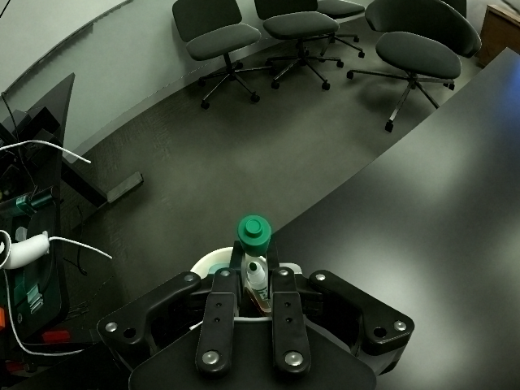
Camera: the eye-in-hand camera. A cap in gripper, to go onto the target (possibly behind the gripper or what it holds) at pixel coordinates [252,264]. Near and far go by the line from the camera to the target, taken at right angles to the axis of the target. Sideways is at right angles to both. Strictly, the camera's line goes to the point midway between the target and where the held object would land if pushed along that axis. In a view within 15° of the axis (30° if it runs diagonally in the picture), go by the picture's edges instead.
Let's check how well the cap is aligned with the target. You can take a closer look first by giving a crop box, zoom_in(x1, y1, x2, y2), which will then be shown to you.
zoom_in(190, 200, 290, 300)
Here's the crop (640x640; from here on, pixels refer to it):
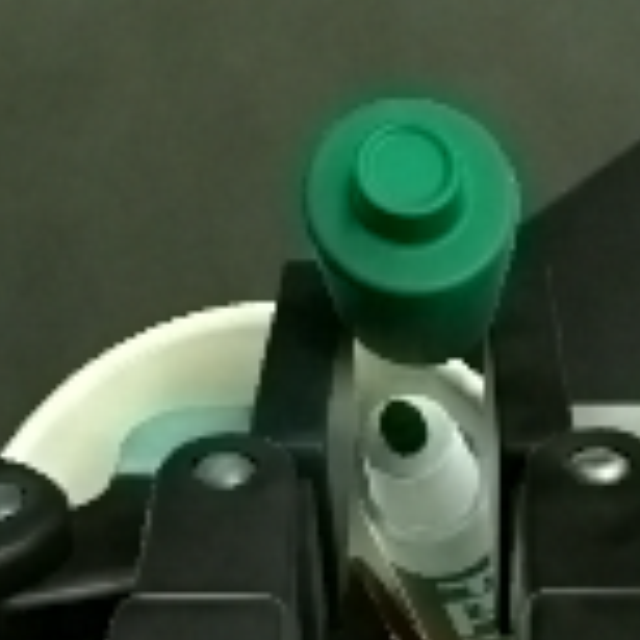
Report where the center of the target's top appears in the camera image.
(396, 412)
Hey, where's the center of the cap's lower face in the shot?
(415, 290)
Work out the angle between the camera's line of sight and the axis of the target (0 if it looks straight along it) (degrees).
21
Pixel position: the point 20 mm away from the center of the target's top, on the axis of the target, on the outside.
(355, 356)
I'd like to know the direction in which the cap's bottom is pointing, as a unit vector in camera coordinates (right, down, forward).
[0.01, 0.56, 0.83]
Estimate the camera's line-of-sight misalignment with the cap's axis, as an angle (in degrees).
22
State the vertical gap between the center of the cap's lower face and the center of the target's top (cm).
2.7
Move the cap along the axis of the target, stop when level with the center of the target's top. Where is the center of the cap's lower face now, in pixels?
(462, 375)
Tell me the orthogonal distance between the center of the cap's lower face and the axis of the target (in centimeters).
0.9
